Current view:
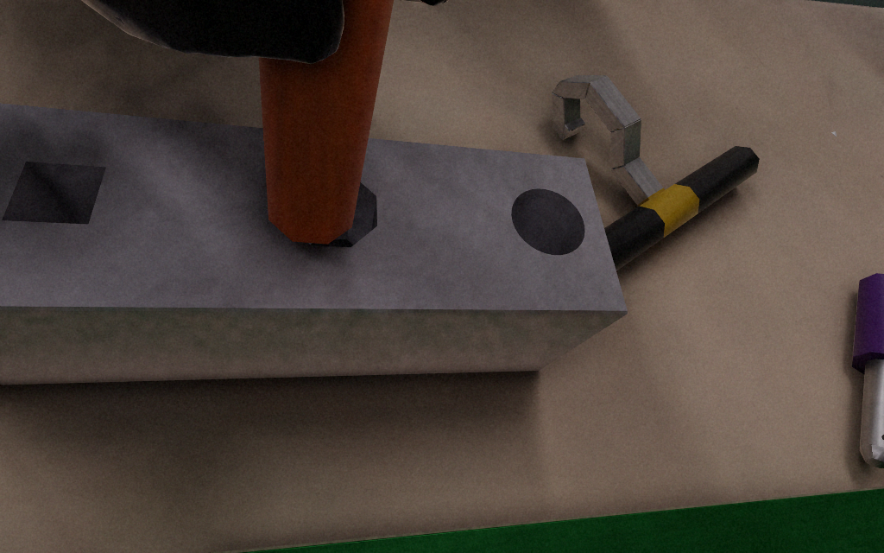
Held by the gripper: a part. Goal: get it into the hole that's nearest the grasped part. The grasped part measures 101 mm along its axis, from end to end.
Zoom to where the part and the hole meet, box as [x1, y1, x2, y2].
[180, 30, 490, 340]
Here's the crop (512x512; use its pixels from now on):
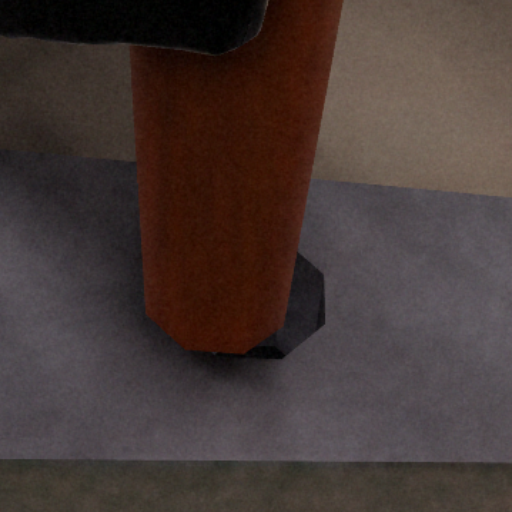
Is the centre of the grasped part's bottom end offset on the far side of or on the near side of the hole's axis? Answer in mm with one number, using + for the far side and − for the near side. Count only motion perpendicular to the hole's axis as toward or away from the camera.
-2.8
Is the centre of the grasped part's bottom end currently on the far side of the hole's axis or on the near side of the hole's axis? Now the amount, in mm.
near side, 2.8 mm
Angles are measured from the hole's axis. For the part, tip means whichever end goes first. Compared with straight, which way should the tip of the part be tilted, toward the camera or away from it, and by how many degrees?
Away from the camera, 5°
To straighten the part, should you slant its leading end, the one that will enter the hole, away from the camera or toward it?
away
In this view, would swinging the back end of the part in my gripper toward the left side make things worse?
No
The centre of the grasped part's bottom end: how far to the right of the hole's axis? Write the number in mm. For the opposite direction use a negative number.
-3.9
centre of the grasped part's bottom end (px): (217, 300)
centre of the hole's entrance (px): (251, 294)
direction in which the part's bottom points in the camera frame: [-0.27, 0.52, 0.81]
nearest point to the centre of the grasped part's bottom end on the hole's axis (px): (251, 281)
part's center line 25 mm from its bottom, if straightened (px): (207, 135)
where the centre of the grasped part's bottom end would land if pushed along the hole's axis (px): (218, 313)
